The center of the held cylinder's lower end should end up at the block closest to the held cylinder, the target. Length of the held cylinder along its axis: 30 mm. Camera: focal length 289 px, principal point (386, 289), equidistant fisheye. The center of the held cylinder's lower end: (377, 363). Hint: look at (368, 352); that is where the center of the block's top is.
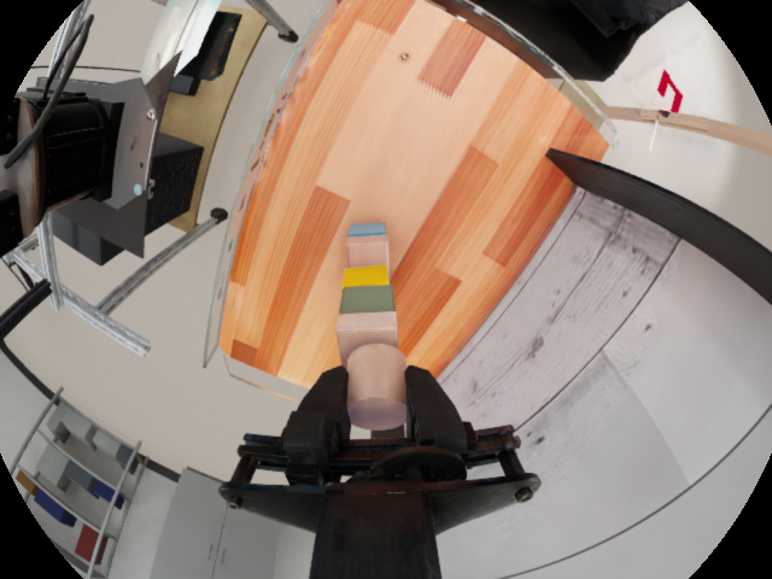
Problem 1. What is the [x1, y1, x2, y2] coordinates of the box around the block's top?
[334, 328, 398, 373]

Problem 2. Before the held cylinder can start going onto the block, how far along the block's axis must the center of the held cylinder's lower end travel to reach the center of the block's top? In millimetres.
4.6 mm

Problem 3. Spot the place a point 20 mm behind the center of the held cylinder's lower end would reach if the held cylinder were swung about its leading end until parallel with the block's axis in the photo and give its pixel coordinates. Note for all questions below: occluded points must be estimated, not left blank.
(377, 394)

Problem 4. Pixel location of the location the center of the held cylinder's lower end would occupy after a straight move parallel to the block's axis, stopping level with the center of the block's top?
(377, 356)

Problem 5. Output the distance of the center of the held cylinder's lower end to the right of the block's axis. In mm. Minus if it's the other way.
4.3

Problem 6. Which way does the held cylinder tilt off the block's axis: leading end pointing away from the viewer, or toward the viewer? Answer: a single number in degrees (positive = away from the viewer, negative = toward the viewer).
-4

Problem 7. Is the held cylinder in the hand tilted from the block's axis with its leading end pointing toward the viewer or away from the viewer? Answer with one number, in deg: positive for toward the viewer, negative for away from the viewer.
4

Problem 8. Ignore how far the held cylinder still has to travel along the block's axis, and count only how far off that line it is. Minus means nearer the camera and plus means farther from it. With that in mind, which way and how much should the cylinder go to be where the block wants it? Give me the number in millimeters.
-2.9 mm

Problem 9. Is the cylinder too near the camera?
No
